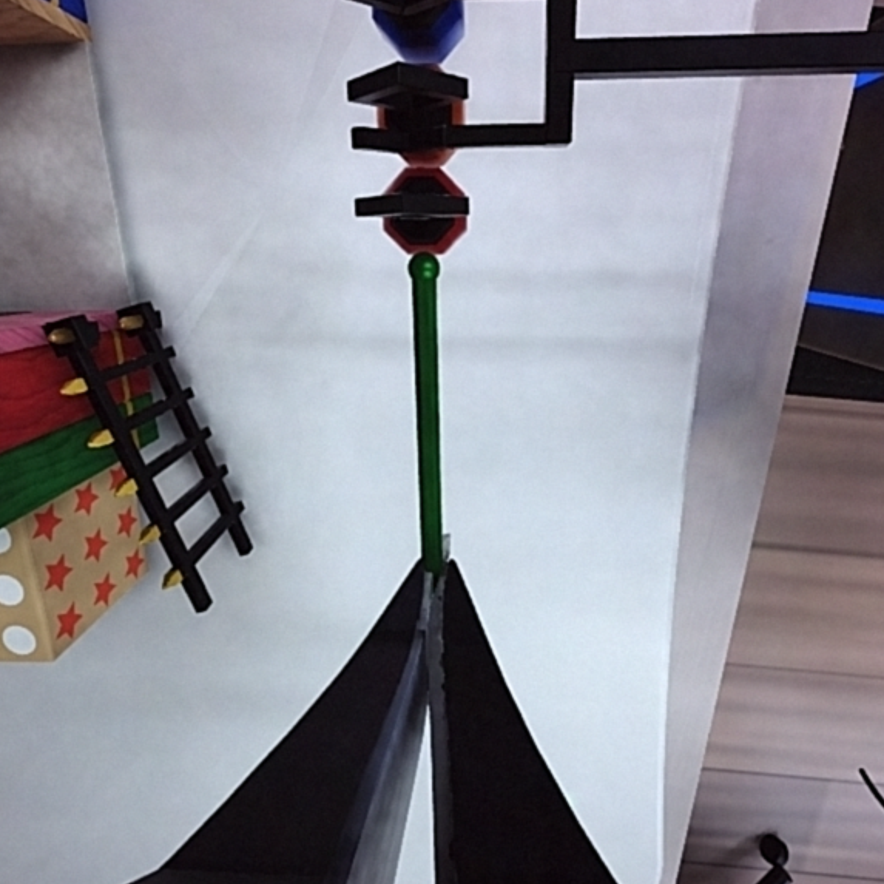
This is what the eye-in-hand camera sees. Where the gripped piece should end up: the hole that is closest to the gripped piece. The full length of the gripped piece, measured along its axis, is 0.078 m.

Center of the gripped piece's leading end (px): (423,251)
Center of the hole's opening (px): (408,100)
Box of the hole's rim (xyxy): [369, 90, 446, 108]
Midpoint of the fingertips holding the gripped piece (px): (436,580)
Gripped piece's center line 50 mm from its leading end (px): (431,526)
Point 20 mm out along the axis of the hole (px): (413,233)
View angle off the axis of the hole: 78 deg
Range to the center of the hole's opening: 10.0 cm
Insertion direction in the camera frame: [-0.01, -0.96, -0.28]
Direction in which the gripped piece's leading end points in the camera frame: [-0.01, -0.96, -0.28]
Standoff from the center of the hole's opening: 2.3 cm
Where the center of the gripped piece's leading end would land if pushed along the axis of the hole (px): (418,95)

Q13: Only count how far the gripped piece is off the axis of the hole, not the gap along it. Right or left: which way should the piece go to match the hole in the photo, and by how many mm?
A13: Left, 2 mm

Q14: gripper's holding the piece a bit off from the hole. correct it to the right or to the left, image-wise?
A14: to the left

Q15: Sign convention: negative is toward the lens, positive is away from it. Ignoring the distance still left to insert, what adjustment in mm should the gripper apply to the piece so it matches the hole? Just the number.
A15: 3

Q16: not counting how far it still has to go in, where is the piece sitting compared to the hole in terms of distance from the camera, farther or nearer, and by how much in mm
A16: nearer, 3 mm
